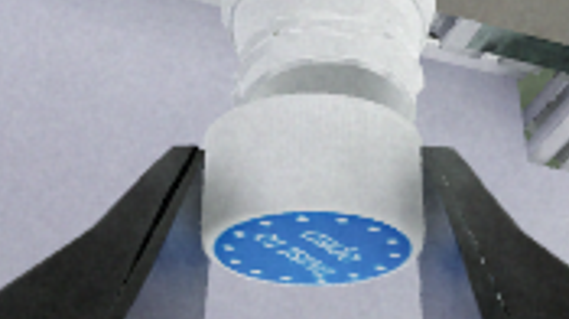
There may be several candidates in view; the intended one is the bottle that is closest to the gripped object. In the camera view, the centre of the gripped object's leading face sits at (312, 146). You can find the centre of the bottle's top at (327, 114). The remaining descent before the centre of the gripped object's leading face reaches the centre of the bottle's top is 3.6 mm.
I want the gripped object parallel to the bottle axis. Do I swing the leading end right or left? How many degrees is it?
Right, 1 deg
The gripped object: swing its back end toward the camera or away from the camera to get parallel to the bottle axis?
Toward
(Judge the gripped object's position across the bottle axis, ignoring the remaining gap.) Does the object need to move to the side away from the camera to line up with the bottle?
No
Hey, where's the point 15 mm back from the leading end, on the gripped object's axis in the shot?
(312, 247)
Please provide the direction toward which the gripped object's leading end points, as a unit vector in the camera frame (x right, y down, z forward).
[0.01, -0.85, 0.52]
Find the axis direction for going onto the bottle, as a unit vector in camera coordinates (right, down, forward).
[0.01, -0.77, 0.63]
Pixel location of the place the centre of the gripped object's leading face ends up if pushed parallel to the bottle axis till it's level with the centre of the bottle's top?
(313, 125)
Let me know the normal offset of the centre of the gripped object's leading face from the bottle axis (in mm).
3.4 mm
